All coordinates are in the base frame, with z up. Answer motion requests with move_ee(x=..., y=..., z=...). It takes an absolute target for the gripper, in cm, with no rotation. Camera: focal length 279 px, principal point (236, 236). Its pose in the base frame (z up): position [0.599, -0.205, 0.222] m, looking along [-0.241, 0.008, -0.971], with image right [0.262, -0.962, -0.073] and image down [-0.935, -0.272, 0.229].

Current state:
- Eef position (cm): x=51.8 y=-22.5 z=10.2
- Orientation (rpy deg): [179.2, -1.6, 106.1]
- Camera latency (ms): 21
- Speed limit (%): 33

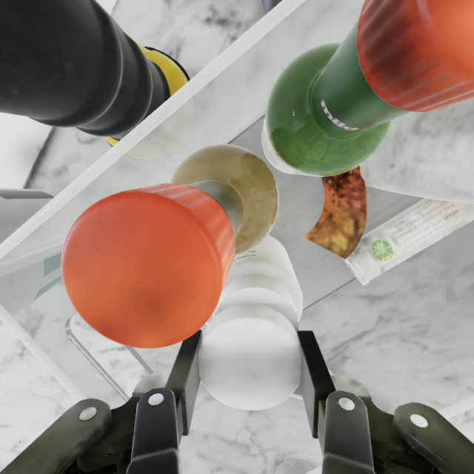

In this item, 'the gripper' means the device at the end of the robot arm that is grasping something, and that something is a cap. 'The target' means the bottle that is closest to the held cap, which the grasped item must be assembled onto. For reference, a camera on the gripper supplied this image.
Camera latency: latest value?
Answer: 21 ms

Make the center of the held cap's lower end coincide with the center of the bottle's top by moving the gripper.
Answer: move_ee(x=52.8, y=-22.5, z=10.0)

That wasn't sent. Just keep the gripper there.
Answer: move_ee(x=51.8, y=-22.5, z=10.2)
